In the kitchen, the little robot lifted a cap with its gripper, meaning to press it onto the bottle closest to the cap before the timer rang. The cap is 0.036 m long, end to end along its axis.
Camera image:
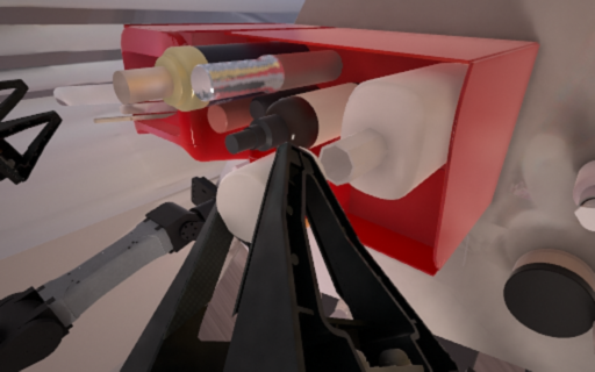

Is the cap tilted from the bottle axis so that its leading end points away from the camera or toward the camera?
away

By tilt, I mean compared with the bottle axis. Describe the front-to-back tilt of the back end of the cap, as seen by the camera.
Leaning toward the camera

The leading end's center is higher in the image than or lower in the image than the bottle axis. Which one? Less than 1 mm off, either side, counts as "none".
higher

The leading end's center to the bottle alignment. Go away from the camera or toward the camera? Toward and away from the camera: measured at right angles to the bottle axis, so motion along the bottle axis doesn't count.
away

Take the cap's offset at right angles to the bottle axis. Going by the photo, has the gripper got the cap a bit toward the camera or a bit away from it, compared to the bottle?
A bit toward the camera, 1.5 mm.
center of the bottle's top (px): (335, 164)
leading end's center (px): (296, 177)
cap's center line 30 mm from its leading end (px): (255, 202)
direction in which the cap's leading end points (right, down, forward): [0.45, -0.30, 0.84]
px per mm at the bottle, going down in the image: 2.2
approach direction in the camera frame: [0.63, -0.32, 0.70]
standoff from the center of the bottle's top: 28.1 mm
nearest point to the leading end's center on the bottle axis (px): (296, 183)
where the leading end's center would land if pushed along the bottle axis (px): (335, 158)
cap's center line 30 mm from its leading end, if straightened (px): (241, 204)
